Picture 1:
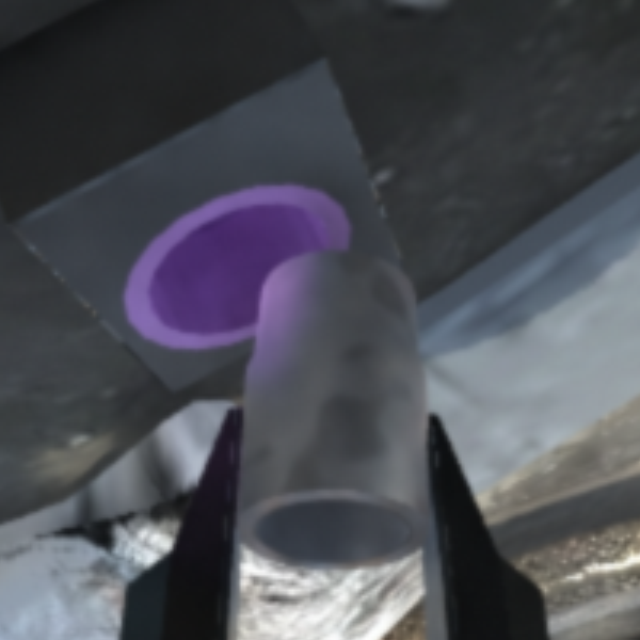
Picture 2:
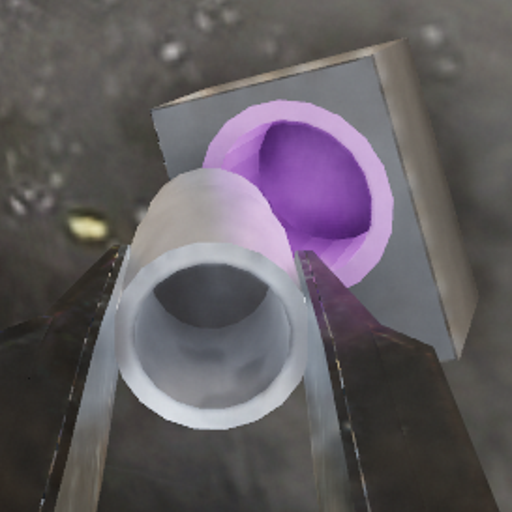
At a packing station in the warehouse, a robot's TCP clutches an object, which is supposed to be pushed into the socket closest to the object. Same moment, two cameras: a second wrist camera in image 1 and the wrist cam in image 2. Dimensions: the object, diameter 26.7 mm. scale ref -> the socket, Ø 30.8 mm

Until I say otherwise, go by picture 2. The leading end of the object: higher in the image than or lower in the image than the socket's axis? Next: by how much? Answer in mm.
Lower, 3.7 mm
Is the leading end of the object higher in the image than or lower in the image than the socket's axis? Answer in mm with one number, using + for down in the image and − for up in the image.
3.7
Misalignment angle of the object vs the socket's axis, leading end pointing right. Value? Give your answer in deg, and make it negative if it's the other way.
-25
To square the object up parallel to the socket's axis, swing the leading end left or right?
Right
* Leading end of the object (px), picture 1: [338, 298]
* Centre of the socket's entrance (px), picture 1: [241, 272]
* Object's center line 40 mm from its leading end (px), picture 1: [333, 533]
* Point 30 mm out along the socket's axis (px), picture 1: [316, 421]
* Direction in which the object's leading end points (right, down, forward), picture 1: [-0.01, -0.85, 0.52]
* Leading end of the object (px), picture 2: [209, 230]
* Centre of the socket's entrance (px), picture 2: [291, 199]
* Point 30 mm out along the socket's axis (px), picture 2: [228, 252]
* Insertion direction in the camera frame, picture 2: [0.44, -0.12, 0.89]
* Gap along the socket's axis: 13.0 mm
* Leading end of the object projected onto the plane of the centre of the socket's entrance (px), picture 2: [237, 210]
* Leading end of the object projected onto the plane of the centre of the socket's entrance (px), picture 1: [305, 237]
